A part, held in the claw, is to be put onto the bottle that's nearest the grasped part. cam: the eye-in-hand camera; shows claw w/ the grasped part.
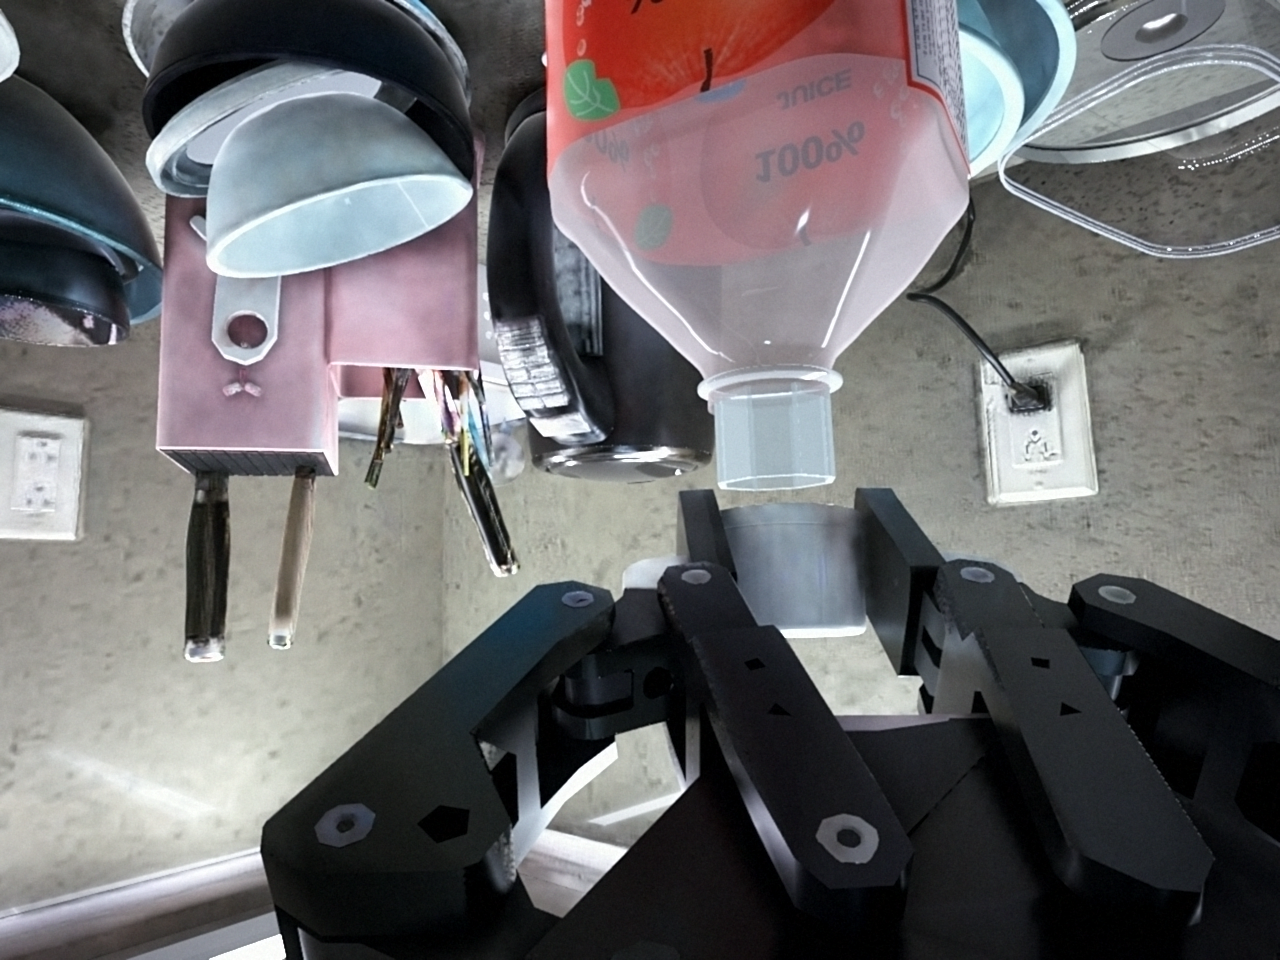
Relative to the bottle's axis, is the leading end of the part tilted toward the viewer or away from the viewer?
away
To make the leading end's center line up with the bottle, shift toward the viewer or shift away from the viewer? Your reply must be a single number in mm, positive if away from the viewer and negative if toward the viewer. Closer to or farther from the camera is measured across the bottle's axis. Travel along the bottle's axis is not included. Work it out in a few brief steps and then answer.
Leading end at [780, 517], bottle at [775, 483]
Gap along the axis ≈ 8.8 mm
Pushed straight on, it lands at [778, 475]
Its miss has a component of 7.7 px toward the viewer
Scale that way ≈ 0.61 px/mm
Offset = 7.7 / 0.61 = 12.6 mm
Answer: 12.6
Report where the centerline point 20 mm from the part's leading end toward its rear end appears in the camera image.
[785, 615]
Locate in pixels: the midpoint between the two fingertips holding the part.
[780, 532]
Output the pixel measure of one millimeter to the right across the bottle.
4.5
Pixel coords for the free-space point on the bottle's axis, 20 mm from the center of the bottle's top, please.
[780, 573]
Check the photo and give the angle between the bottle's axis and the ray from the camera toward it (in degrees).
83°
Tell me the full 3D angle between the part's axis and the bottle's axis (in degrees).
6°
